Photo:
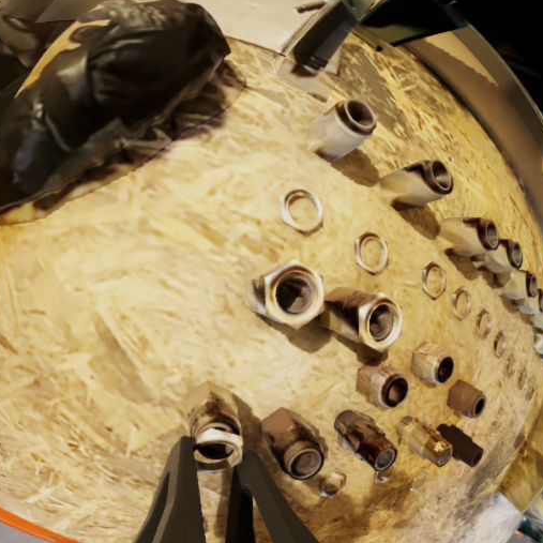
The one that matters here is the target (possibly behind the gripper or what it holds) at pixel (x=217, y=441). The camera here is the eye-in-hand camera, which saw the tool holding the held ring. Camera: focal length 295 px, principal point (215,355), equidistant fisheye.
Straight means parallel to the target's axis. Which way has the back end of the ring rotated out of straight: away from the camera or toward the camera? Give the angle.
Away from the camera, 18.8°
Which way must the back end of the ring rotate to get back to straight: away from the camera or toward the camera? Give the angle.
Toward the camera, 18.8°
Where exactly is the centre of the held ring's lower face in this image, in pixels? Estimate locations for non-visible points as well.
(212,450)
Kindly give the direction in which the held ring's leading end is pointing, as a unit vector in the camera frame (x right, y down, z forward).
[-0.12, -0.55, 0.83]
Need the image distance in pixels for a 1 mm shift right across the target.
2.2
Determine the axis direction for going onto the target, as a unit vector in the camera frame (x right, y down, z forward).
[-0.12, -0.25, 0.96]
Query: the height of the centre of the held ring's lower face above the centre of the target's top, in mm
7.6 mm
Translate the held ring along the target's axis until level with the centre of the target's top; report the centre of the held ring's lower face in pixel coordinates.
(210,441)
